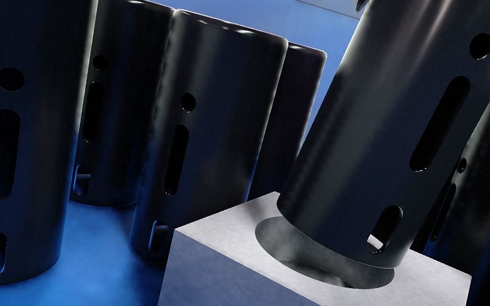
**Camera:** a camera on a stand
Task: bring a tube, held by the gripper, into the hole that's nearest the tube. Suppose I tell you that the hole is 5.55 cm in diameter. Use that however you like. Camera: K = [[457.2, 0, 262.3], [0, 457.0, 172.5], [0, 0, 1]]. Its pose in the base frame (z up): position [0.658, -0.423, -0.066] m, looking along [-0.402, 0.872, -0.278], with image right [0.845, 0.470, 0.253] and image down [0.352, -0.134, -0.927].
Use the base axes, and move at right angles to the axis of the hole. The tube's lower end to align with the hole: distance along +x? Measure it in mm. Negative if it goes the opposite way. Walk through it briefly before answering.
Move right ≈ -2.7 mm, along [0.97, 0.24, 0.00]
Move farther from the camera ≈ -2.0 mm, along [-0.24, 0.97, 0.00]
x: -2.7 × 0.97 + -2.0 × -0.24 = -2.1 mm
Answer: -2.1

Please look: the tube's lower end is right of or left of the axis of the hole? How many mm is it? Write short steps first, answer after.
Lower end at (337, 231), hole at (324, 247)
Gap along the axis ≈ 7.6 mm
Pushed straight in, it lands at (331, 248)
Its miss has a component of 7.1 px right
Scale that way ≈ 2.61 px/mm
Offset = 7.1 / 2.61 = 2.7 mm
Answer: right, 2.7 mm

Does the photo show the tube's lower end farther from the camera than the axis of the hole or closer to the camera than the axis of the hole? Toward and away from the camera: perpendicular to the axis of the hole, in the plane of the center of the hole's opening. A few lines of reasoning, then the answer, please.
Lower end at (337, 231), hole at (324, 247)
Gap along the axis ≈ 7.6 mm
Pushed straight in, it lands at (331, 248)
Its miss has a component of 1.9 px farther from the camera
Scale that way ≈ 1.0 px/mm
Offset = 1.9 / 1.0 = 1.9 mm
Answer: farther

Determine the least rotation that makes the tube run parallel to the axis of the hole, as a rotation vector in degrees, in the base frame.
[6, -6, 0]

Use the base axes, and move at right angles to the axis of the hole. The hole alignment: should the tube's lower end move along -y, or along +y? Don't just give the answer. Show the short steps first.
Move right ≈ -2.7 mm, along [0.97, 0.24, 0.00]
Move farther from the camera ≈ -2.0 mm, along [-0.24, 0.97, 0.00]
y: -2.7 × 0.24 + -2.0 × 0.97 = -2.6 mm
Answer: -y

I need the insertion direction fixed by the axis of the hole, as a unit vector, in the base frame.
[0.00, 0.00, -1.00]

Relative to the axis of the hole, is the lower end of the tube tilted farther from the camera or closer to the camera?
closer

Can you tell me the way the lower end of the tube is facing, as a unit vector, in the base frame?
[-0.11, -0.11, -0.99]

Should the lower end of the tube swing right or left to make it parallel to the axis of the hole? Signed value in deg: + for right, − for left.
8

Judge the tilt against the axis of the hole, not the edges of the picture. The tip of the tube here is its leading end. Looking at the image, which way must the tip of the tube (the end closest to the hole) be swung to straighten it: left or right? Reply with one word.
right
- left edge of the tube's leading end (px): (277, 201)
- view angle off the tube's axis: 74 deg
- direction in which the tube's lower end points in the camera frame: [-0.40, 0.89, 0.22]
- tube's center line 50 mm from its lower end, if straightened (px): (379, 106)
